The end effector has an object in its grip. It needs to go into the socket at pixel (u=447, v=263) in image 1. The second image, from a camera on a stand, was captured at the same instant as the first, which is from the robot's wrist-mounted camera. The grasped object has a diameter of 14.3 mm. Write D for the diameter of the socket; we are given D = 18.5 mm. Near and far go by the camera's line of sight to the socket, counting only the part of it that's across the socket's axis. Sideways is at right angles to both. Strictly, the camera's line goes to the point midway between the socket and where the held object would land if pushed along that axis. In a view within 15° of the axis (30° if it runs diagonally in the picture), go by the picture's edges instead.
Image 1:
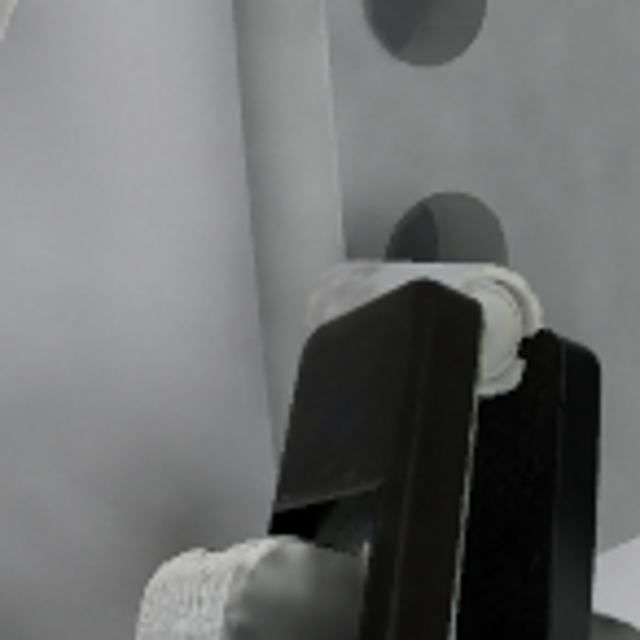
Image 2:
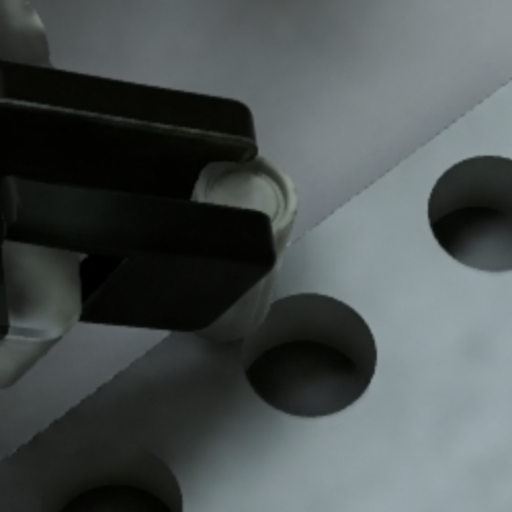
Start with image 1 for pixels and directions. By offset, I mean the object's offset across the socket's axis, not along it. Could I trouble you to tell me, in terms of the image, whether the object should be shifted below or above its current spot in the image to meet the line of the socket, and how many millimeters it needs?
Above, 10 mm

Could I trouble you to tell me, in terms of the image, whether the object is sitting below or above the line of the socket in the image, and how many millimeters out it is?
Below, 10 mm

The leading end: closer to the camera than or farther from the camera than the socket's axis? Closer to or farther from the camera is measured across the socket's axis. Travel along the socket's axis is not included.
closer

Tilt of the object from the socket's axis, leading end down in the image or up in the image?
down

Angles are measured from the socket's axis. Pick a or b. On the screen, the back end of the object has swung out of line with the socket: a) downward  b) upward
b

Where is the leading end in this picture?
(355, 319)

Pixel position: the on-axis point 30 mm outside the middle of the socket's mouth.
(603, 299)

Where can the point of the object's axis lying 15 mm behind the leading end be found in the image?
(422, 325)

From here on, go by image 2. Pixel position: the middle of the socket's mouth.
(309, 354)

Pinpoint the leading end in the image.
(218, 296)

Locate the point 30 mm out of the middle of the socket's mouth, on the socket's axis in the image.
(319, 263)

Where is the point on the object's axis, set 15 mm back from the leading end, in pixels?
(233, 243)

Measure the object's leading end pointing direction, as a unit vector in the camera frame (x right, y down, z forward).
[-0.28, 0.45, 0.85]

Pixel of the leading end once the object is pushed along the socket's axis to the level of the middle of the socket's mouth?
(218, 299)

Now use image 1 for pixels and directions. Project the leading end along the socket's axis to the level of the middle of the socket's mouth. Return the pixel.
(351, 317)
